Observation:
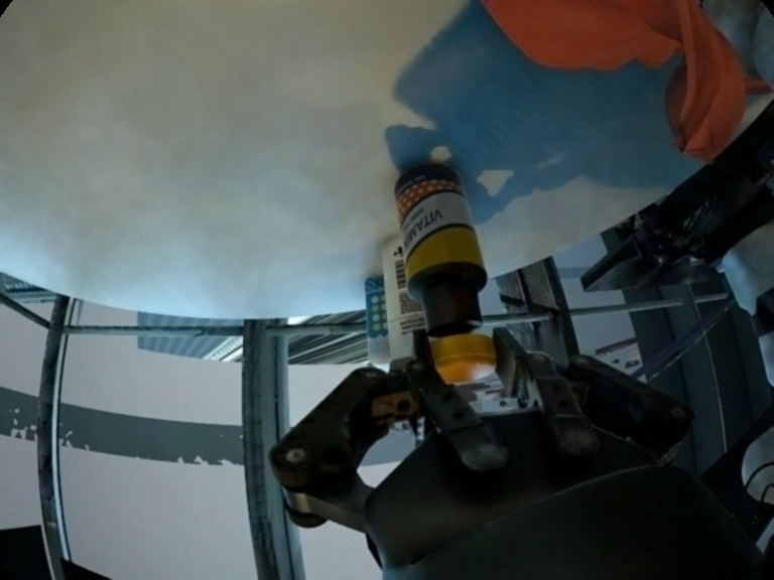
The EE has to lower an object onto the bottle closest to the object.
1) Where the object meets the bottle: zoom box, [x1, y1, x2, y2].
[390, 280, 510, 400]
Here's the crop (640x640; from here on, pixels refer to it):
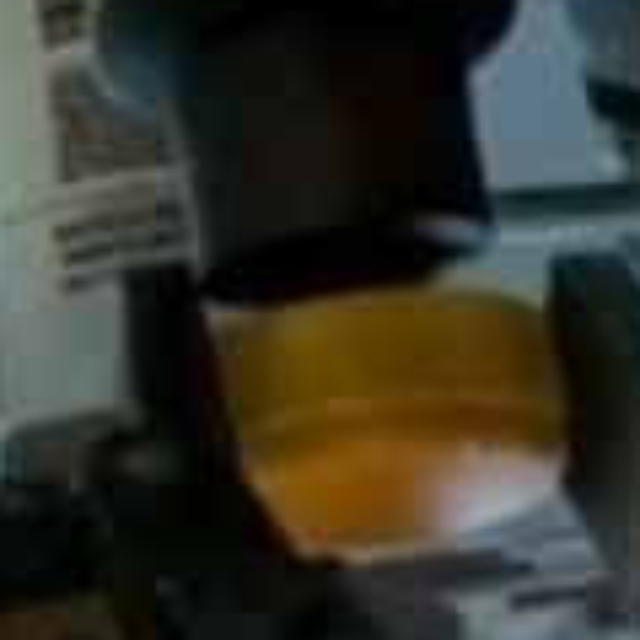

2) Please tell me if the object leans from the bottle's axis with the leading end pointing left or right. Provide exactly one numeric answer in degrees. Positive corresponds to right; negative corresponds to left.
+1

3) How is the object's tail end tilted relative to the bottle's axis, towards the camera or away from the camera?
Towards

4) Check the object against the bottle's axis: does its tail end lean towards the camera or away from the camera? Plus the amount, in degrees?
Towards, 7 deg
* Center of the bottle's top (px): [347, 267]
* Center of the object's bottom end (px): [360, 362]
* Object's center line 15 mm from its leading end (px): [378, 504]
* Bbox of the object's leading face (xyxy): [165, 286, 553, 425]
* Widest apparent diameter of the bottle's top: 306 px
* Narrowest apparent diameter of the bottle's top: 79 px

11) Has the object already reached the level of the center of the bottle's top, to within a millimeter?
No
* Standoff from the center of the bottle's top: 10.0 mm
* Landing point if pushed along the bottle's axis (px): [346, 269]
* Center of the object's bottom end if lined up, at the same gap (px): [361, 361]
